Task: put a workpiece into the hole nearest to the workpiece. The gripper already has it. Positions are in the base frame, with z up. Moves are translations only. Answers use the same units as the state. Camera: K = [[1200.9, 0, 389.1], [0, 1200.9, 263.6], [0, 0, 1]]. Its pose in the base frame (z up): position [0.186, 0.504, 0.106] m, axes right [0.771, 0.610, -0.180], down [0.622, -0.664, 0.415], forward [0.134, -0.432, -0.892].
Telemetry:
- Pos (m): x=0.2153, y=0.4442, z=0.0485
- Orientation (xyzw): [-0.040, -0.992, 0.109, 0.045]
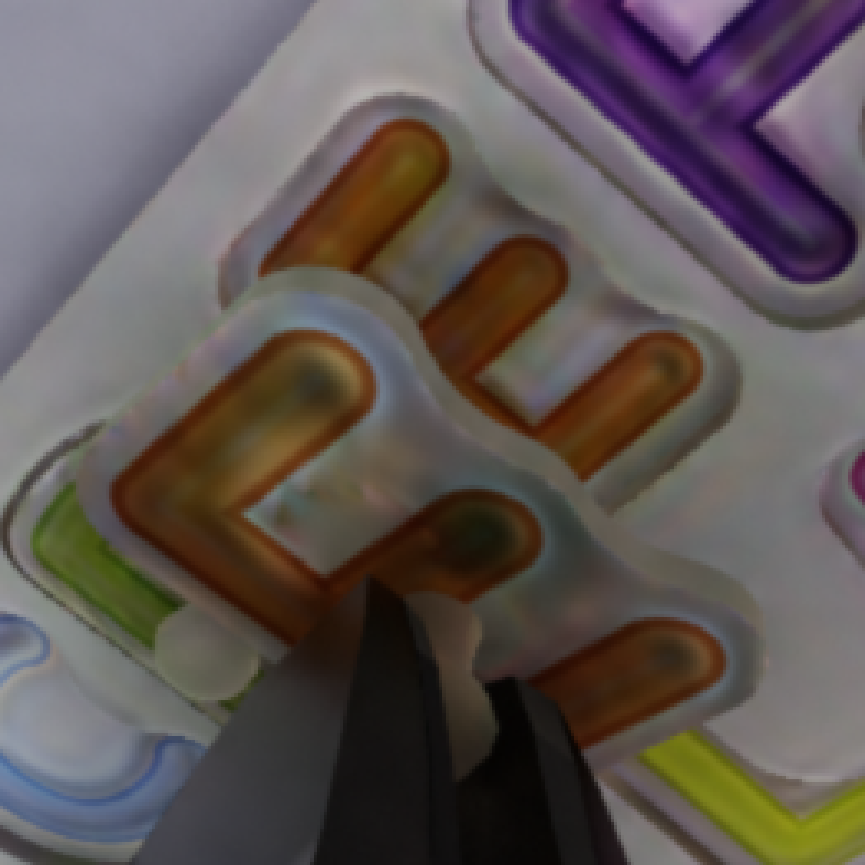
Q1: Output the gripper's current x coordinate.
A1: 0.2153
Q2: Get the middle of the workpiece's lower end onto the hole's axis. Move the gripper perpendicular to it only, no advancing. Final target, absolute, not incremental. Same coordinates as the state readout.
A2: x=0.2152, y=0.4442, z=0.0485
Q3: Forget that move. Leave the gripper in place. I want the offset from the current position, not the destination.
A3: x=0.0000, y=0.0000, z=0.0000
